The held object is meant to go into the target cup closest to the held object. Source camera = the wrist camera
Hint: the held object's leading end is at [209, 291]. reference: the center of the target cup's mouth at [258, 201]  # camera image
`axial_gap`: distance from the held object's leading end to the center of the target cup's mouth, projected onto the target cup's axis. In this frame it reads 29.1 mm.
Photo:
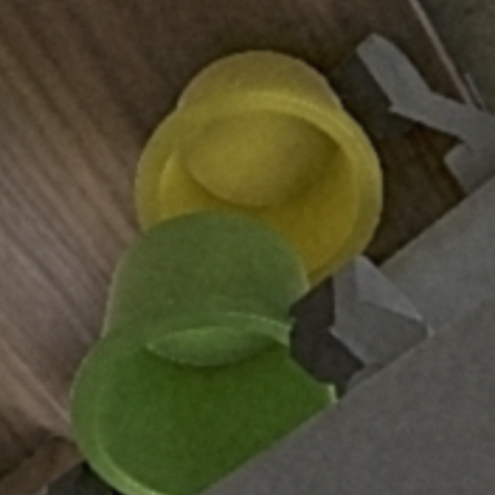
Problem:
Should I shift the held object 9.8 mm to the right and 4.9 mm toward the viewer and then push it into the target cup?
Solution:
No. Tilt the held object's tail end 3.5 degrees to the left and 3.5 degrees toward the viewer, pivoting on its leading end. Then make that move, and slide it straight in.
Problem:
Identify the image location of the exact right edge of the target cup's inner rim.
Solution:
[359, 205]
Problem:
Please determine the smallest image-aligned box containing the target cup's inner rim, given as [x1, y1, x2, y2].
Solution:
[158, 110, 359, 285]
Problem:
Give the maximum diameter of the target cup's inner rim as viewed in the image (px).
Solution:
201 px
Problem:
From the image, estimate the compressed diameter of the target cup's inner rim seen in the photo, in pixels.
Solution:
175 px
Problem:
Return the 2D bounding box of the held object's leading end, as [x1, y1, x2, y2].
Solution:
[111, 209, 307, 365]
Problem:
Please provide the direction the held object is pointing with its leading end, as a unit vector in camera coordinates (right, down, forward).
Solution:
[-0.03, -0.58, 0.81]
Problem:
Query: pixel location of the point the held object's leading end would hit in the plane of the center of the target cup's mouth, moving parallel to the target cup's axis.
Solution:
[214, 219]
